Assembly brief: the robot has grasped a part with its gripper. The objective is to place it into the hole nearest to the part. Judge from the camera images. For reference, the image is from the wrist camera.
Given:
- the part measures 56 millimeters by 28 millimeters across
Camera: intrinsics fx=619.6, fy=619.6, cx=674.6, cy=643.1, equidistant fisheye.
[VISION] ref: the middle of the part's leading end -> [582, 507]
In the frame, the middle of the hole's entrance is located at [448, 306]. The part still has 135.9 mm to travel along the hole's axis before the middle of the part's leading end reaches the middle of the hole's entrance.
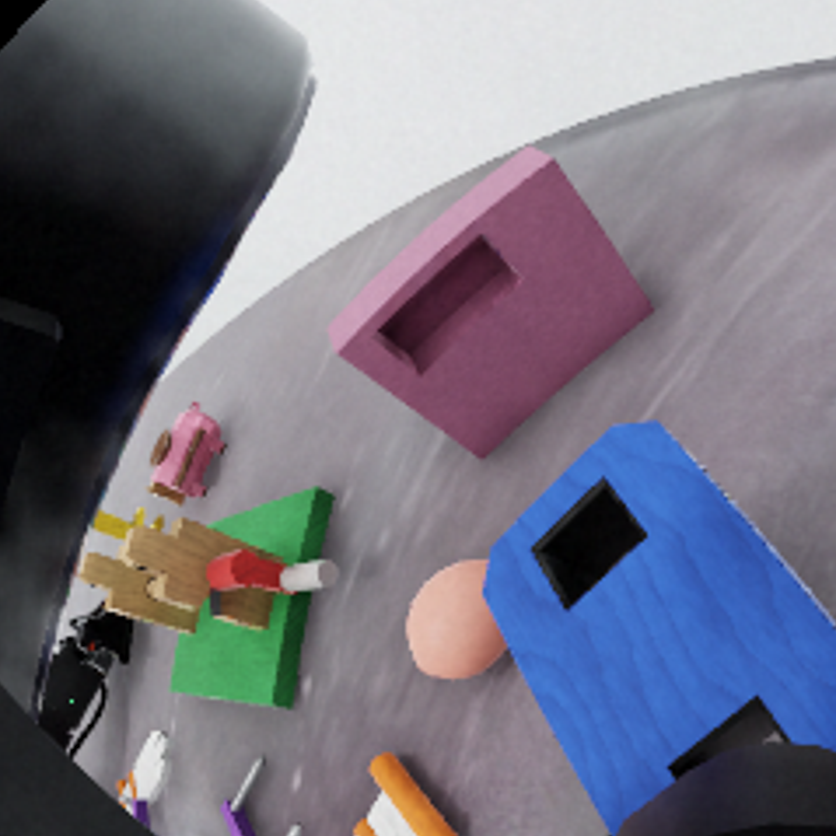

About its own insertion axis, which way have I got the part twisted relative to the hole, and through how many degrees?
Counterclockwise, through 5 degrees.
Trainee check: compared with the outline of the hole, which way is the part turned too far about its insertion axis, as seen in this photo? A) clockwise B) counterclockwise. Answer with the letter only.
B
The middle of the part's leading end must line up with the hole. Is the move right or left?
right
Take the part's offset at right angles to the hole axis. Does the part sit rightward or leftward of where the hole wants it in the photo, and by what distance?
Leftward, 5.7 mm
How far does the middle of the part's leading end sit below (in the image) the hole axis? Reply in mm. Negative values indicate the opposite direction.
-7.5
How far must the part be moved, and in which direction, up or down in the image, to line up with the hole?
7.5 mm down
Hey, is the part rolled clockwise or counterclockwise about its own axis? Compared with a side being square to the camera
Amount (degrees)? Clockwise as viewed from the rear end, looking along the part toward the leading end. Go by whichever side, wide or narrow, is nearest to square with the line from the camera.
counterclockwise, 15 degrees
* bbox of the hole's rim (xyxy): [370, 232, 524, 376]
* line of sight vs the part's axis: 51 degrees
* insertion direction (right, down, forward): [-0.53, -0.75, 0.40]
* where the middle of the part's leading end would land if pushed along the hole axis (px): [431, 296]
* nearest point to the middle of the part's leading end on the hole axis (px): [606, 517]
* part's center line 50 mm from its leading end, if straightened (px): [695, 664]
